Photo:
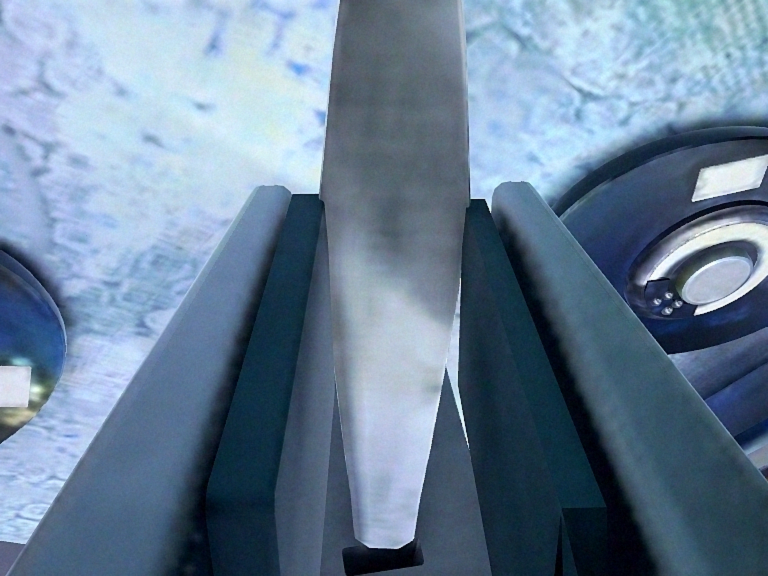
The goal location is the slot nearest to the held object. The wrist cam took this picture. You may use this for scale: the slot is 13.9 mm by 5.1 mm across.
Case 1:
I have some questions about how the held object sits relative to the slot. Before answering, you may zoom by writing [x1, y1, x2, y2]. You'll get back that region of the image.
[270, 326, 520, 576]
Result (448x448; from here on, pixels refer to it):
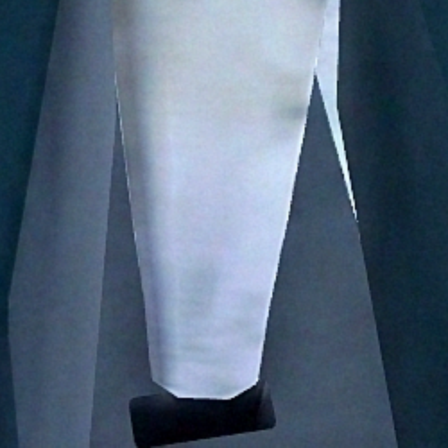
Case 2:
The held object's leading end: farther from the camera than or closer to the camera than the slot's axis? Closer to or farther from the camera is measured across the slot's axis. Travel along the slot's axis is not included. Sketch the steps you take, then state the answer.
Leading end at (204, 385), slot at (202, 413)
Gap along the axis ≈ 10.4 mm
Pushed straight in, it lands at (197, 429)
Its miss has a component of 17.0 px closer to the camera
Scale that way ≈ 10.14 px/mm
Offset = 17.0 / 10.14 = 1.7 mm
=> closer
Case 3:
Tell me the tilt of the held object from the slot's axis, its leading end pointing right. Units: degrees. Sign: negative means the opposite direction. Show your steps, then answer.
Leading end at (204, 385)
50 mm back along its center line: (214, 57)
If it were straight, that would be at (256, 69)
The difference has a component of 43.7 px left
At about 15.57 px/mm, that's 43.7 / 15.57 = 2.8 mm
Its tail end leans asin(2.8 / 50) = 3° that way, so its leading end points right
=> +3
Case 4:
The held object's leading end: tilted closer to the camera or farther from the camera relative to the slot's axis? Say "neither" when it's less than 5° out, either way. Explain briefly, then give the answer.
If it were straight, the held object would be seen about 23° from end-on
It's seen about 24° from end-on
Its tail end leans 24 - 23 = 1° farther from the camera, so its leading end points closer to the camera
=> neither
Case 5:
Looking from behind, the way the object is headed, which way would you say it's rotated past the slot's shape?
Clockwise.
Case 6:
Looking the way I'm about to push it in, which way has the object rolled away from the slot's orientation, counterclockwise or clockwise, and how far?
Clockwise, 12°.
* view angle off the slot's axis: 22°
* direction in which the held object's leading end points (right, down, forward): [-0.01, 0.66, 0.75]
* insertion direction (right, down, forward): [-0.07, 0.65, 0.76]
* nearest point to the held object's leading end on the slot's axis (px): (209, 368)
